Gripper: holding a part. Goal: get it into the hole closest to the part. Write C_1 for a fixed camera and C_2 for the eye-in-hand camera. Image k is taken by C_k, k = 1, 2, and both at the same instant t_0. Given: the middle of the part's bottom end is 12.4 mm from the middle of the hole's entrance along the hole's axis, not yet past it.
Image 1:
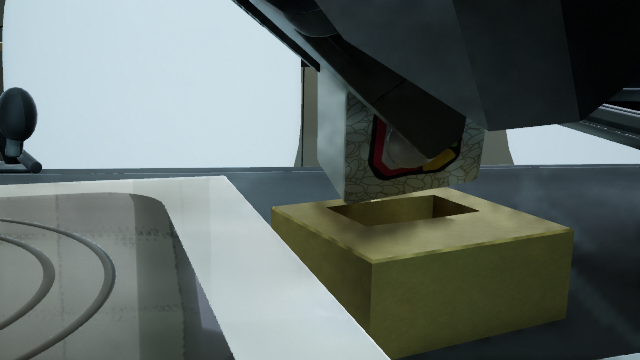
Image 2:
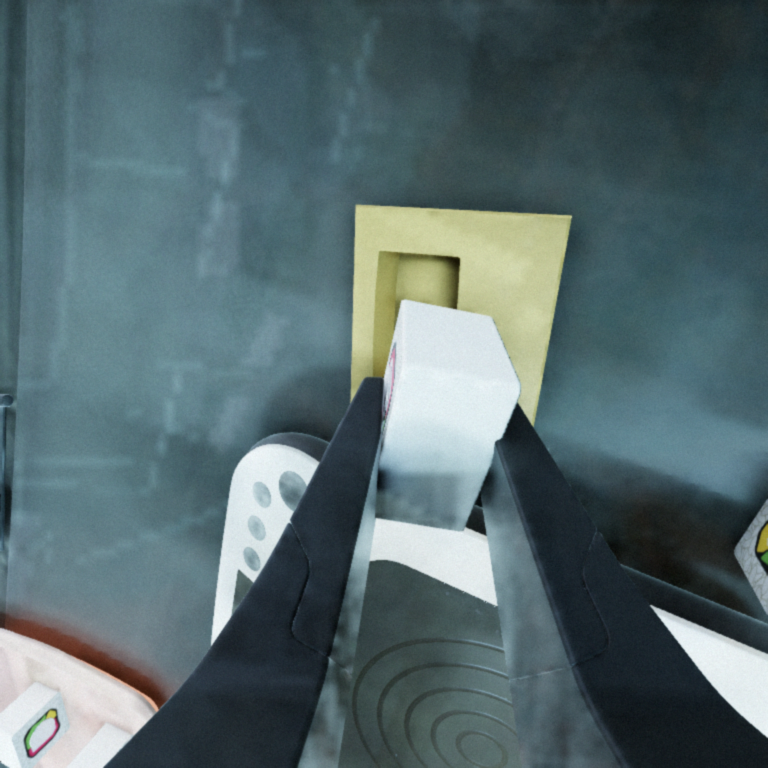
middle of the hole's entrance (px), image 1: [403, 209]
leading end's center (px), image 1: [396, 172]
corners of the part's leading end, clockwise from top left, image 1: [317, 164], [442, 142], [478, 180], [343, 206]
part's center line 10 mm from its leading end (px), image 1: [398, 138]
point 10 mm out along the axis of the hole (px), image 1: [404, 173]
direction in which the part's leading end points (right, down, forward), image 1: [0.00, 0.84, 0.54]
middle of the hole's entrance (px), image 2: [413, 327]
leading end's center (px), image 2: [427, 375]
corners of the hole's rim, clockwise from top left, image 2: [377, 250], [462, 257], [447, 399], [371, 386]
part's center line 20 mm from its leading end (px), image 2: [432, 425]
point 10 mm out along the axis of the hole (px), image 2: [402, 335]
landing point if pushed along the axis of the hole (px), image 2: [438, 361]
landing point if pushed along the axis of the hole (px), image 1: [394, 219]
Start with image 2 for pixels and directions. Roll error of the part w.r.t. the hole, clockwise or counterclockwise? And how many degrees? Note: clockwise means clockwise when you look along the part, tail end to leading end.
10.1° clockwise
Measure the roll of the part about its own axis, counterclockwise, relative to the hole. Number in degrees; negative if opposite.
-10.1
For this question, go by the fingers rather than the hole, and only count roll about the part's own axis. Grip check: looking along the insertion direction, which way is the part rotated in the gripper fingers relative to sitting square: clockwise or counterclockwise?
Clockwise
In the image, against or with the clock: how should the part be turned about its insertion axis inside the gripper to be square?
against the clock
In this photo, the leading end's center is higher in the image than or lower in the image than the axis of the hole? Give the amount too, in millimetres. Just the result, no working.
8.5 mm lower
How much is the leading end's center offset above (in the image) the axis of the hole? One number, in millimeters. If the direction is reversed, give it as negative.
-8.5
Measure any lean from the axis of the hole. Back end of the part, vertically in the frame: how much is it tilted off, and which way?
11.6°, down
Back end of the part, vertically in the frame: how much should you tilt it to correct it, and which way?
11.6°, up
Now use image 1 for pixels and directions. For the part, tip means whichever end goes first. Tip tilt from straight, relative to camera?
20.5° away from the camera.
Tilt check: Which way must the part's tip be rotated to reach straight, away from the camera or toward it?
The tip must be rotated 20.5° toward the camera.
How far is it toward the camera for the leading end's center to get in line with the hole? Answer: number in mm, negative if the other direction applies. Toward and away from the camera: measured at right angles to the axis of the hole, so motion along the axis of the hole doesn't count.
-10.9
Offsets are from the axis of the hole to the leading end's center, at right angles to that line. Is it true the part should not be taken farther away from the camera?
No
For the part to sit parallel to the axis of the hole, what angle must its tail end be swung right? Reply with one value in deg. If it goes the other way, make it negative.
-1.2
